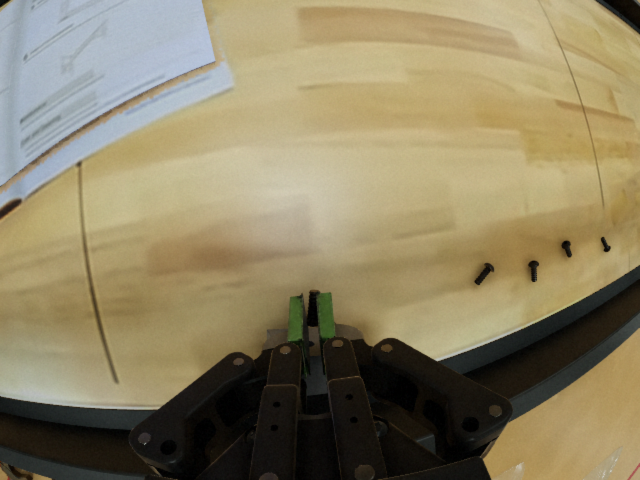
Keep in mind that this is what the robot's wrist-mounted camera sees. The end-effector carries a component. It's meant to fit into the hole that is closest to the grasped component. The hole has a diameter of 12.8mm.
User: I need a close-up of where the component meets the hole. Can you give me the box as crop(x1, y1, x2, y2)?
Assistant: crop(240, 280, 360, 400)
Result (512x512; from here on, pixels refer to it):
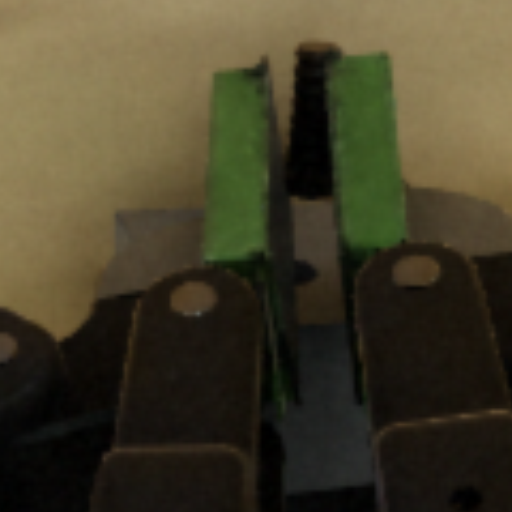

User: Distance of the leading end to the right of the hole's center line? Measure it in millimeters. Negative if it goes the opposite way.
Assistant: 4.2

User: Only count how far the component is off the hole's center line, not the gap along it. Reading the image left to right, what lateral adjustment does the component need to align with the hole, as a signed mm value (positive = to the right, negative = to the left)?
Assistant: -4.2 mm

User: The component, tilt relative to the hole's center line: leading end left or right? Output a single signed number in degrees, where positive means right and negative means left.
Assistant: -1.7

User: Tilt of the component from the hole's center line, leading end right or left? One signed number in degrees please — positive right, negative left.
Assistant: -1.7

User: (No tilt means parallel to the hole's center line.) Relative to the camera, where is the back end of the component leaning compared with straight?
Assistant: Toward the camera

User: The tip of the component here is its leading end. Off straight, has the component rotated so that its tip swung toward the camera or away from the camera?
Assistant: Away from the camera

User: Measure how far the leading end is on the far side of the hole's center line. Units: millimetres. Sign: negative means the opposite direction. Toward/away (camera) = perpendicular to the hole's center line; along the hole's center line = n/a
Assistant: -7.4

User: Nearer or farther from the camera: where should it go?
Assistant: farther

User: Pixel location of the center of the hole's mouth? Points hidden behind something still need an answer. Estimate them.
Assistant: (271, 271)

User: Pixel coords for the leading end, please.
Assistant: (307, 192)

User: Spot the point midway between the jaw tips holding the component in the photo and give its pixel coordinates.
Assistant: (306, 130)

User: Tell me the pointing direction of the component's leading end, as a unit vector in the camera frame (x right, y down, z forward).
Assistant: [-0.08, 0.99, 0.11]

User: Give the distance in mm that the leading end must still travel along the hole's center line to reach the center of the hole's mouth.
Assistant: 13.6 mm

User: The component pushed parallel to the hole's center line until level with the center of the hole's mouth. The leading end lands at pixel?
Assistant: (302, 291)

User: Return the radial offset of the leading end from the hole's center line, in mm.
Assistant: 8.5
